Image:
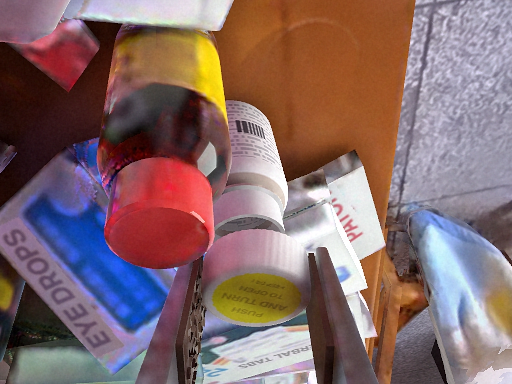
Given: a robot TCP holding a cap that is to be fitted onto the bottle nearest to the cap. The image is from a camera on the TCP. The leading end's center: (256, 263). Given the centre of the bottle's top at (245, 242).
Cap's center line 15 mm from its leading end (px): (256, 299)
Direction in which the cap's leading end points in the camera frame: [-0.01, -0.69, 0.72]
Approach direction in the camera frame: [-0.14, -0.69, 0.71]
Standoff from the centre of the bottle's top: 12.3 mm
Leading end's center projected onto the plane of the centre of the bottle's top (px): (251, 237)
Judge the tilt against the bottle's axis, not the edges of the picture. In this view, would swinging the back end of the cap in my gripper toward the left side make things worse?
Yes
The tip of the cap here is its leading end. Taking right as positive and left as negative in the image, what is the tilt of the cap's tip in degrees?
7°
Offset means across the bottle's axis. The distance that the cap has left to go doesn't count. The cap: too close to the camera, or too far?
Too close
